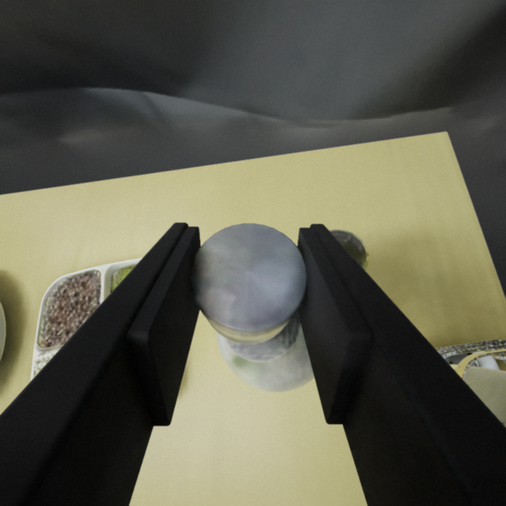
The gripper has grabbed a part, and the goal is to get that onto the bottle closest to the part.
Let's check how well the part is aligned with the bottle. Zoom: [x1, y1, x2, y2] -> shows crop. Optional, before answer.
[170, 220, 350, 400]
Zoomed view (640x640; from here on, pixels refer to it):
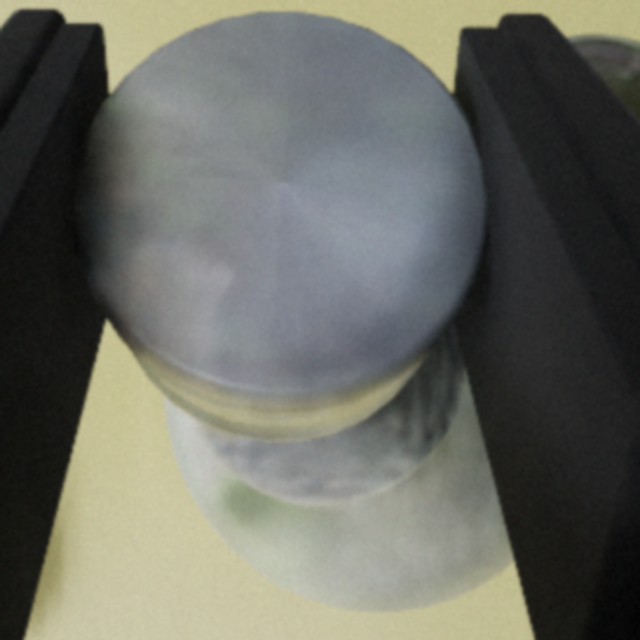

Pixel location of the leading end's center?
[280, 273]

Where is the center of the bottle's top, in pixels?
[318, 349]

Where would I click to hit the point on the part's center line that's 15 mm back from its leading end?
[282, 218]

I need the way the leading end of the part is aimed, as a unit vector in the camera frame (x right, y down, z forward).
[-0.02, 0.43, 0.90]

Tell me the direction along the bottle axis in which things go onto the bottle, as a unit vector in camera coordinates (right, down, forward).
[0.16, 0.31, 0.94]

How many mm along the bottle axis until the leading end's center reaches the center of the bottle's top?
Hard to tell from nearly end-on: roughly 2 to 13 mm. A side view would help.

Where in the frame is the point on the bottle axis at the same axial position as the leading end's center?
[309, 344]

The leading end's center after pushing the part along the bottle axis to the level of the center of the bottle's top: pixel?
[290, 283]

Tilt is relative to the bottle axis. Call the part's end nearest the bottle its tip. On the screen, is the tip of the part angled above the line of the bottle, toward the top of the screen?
No

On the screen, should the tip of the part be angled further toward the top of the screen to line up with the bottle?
Yes

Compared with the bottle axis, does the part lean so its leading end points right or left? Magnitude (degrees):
left, 10°

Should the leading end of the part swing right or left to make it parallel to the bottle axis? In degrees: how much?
right, 10°

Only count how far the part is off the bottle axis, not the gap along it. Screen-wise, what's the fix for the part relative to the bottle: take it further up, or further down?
Take it further down on the screen.

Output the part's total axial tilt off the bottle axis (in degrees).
13°
